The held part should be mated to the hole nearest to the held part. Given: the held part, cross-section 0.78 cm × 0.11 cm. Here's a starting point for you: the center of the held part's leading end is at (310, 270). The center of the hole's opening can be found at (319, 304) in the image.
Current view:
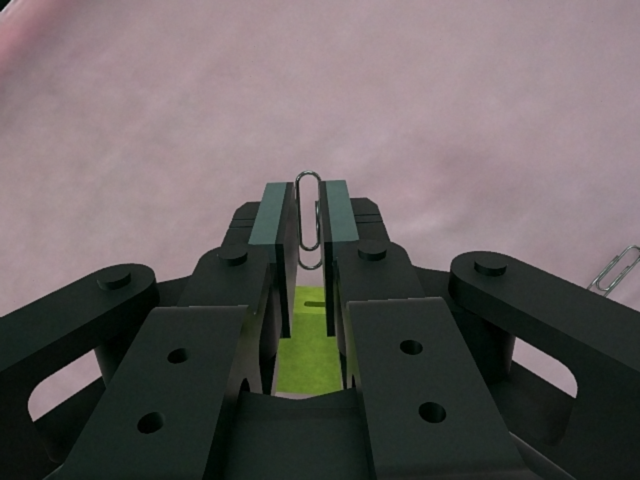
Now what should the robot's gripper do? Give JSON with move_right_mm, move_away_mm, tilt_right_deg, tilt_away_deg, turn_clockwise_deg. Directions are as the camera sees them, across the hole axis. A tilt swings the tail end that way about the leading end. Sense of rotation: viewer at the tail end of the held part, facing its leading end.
{"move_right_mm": 2.1, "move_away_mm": 6.7, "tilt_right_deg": 0, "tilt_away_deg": -3, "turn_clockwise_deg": 9}
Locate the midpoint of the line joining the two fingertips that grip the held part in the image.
(308, 227)
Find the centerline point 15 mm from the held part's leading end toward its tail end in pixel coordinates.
(308, 219)
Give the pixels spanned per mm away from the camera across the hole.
1.8
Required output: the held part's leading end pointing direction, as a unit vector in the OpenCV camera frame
[0.03, 0.92, 0.39]
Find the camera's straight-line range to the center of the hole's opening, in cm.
14.5 cm
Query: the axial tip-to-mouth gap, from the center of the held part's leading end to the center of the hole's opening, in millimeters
16.0
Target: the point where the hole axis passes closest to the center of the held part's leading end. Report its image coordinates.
(317, 258)
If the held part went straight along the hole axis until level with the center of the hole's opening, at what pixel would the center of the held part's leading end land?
(313, 317)
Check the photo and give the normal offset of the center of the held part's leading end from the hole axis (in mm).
7.1
